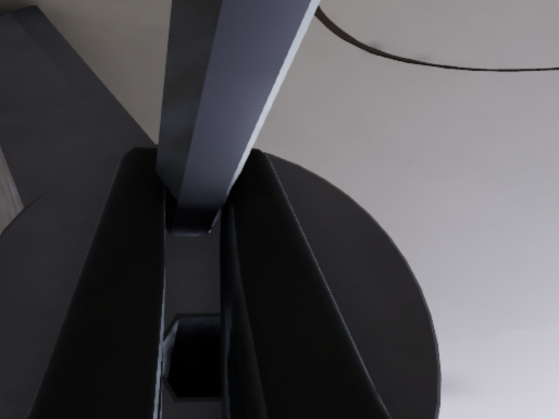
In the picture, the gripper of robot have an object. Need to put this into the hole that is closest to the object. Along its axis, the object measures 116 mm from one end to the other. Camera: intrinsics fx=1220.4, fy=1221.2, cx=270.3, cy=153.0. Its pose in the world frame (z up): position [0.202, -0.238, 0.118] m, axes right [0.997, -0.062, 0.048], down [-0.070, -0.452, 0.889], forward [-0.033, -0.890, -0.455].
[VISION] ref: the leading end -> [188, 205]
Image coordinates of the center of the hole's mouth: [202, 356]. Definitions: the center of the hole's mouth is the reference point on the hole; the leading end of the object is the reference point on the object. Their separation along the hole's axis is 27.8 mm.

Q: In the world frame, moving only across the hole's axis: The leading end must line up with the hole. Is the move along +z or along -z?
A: +z
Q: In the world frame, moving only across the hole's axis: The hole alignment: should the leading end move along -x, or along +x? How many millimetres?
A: +x, 3 mm
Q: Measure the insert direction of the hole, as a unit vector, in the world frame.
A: [-0.19, -0.98, 0.00]
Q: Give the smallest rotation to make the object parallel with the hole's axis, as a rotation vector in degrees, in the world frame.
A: [-15, 3, -2]
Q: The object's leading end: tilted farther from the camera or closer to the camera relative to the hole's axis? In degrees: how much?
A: farther, 16°
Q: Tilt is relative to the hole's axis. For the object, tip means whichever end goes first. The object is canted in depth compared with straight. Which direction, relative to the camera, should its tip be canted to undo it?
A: Toward the camera
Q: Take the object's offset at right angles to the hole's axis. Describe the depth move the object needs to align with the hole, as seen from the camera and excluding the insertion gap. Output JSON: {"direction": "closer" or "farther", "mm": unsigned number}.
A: {"direction": "closer", "mm": 5}
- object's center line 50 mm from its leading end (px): [228, 65]
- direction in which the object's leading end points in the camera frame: [-0.11, 0.20, 0.97]
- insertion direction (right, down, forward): [-0.13, 0.46, 0.88]
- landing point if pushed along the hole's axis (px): [171, 305]
